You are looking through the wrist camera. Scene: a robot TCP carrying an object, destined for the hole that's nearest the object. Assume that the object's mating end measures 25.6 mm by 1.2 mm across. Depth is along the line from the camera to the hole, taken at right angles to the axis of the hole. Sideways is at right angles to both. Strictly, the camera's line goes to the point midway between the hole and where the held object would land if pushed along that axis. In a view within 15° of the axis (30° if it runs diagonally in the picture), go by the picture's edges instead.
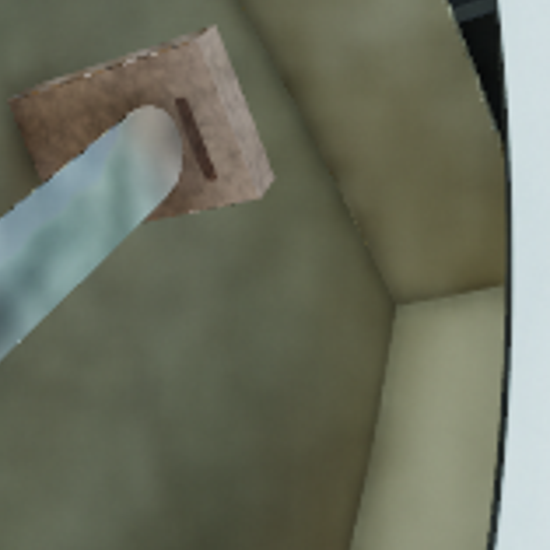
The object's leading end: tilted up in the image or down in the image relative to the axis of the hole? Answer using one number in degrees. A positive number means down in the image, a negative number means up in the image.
0

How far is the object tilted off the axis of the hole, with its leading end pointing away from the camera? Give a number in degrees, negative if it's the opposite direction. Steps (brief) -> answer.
If it were straight, the object would be seen about 32° from end-on
It's seen about 38° from end-on
Its rear end leans 38 - 32 = 6° away from the camera, so its leading end points towards the camera
So: -6

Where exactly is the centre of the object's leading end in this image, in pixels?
(176,128)

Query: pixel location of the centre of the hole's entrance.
(195,140)

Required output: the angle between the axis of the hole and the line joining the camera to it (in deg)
32°

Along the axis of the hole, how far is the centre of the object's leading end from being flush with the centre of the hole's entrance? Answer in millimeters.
1.1 mm

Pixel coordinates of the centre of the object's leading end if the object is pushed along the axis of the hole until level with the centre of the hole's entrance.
(177,127)

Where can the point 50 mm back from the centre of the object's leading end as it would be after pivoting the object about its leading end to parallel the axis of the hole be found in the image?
(102,196)
